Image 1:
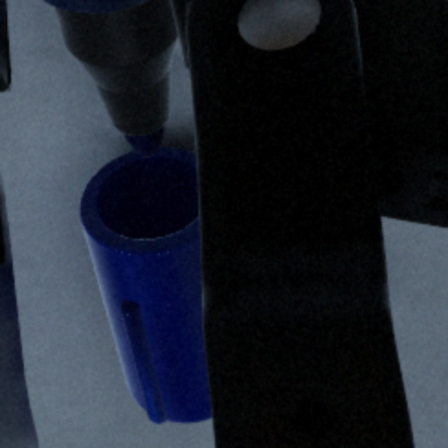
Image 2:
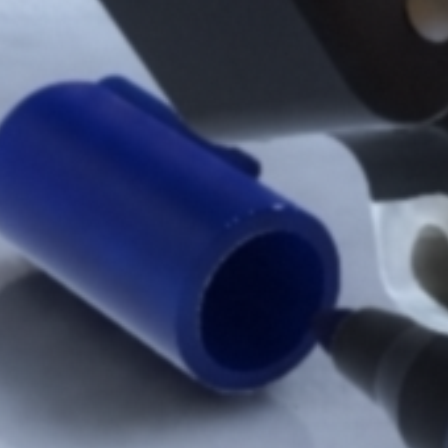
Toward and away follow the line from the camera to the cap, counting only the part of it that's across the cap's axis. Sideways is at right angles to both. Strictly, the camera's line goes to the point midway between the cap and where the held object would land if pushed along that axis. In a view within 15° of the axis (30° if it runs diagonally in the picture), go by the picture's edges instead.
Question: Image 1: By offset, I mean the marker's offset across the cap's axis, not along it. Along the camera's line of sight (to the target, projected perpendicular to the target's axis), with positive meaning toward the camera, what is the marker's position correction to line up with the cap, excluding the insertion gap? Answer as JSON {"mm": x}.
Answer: {"mm": -2.4}
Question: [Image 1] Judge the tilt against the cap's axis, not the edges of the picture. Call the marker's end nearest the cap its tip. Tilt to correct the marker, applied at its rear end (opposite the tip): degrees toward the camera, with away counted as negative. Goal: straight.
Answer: -5°
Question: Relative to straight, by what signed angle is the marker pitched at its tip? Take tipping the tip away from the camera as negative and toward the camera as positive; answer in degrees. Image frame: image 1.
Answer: -5°
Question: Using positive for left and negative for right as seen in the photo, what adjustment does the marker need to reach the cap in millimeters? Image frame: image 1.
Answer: +0.7 mm
